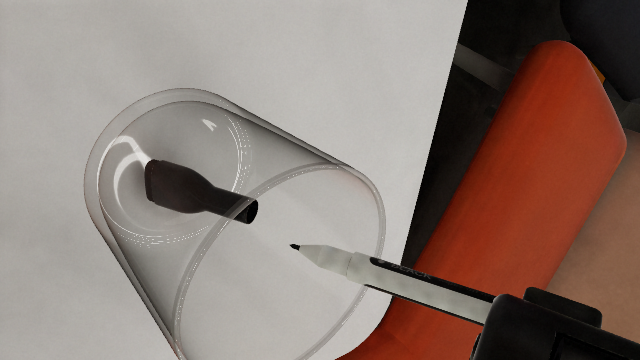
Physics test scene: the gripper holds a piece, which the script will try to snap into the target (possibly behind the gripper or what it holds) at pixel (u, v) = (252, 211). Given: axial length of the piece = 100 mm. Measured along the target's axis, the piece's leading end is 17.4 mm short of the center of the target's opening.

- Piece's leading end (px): [288, 244]
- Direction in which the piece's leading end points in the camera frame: [-0.90, -0.24, 0.35]
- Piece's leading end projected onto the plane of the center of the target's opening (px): [248, 231]

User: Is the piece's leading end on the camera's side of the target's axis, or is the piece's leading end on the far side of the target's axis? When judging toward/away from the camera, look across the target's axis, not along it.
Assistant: Far side

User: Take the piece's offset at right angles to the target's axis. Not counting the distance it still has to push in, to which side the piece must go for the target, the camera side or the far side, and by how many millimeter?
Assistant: To the camera side, 2.3 mm.

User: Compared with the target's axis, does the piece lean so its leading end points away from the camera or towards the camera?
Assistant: Away

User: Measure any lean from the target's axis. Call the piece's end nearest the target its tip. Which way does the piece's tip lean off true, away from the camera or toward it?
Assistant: Away
